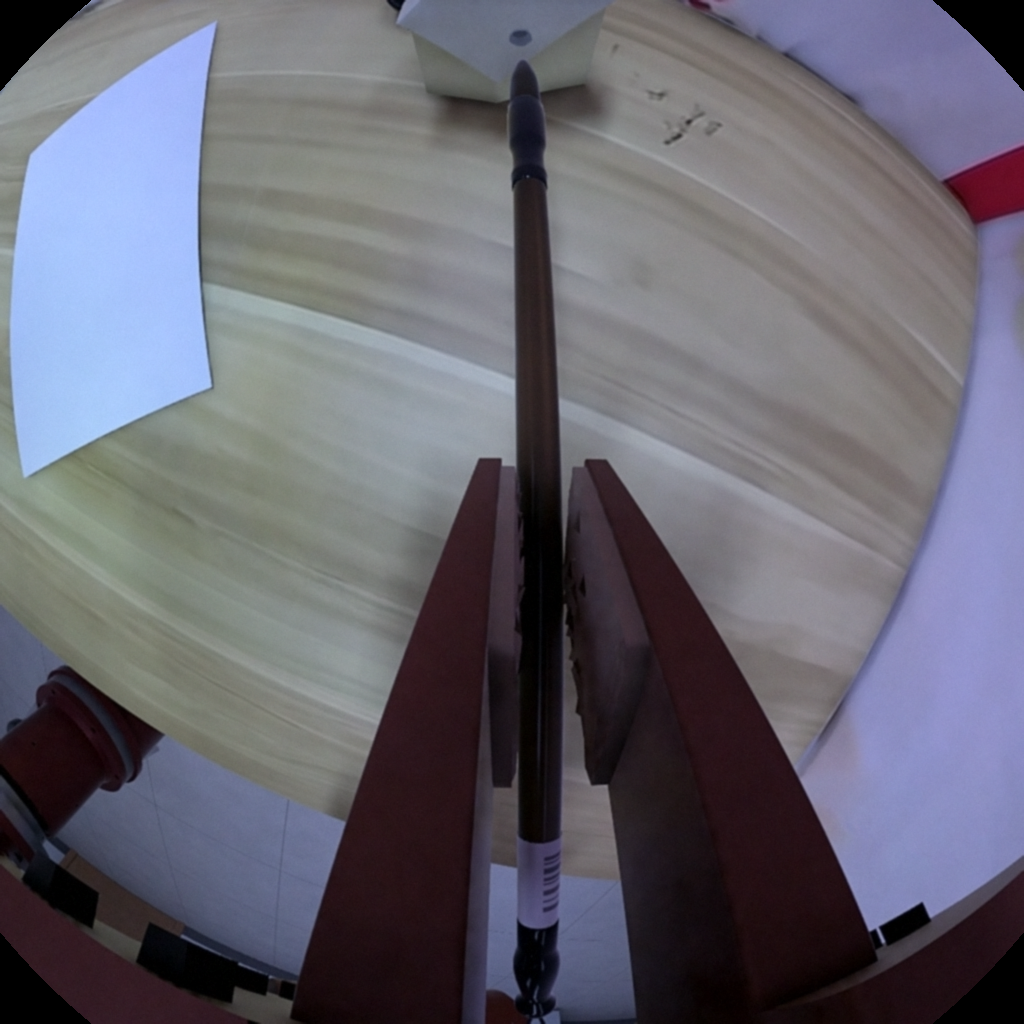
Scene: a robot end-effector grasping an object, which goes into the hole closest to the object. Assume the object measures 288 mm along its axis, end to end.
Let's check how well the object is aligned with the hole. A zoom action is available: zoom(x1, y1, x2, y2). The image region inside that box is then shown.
zoom(460, 0, 580, 120)
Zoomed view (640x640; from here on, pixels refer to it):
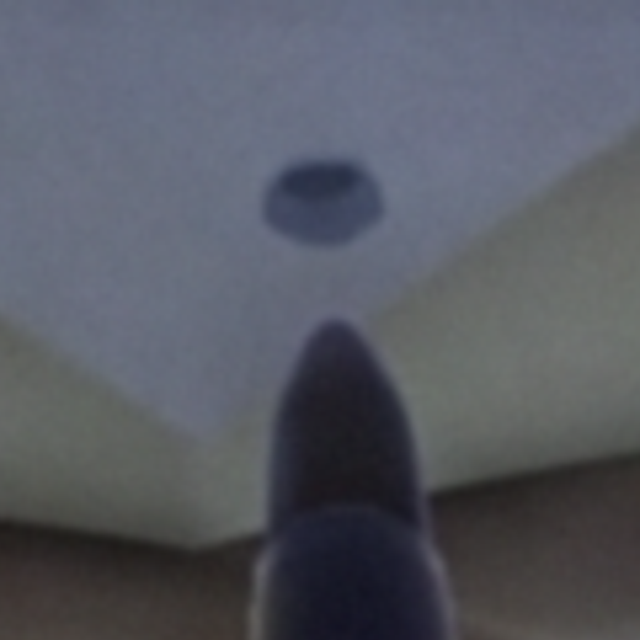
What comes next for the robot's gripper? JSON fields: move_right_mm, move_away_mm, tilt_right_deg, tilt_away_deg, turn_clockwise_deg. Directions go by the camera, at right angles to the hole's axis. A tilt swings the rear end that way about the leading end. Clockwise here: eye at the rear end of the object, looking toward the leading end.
{"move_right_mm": 0.5, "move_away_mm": 3.1, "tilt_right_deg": 2, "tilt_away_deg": 1, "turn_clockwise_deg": 0}
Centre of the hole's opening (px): (322, 201)
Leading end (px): (335, 318)
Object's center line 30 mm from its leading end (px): (347, 528)
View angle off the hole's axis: 24 deg
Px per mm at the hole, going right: 14.5
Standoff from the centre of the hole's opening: 28.1 mm
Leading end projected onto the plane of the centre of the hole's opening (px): (308, 168)
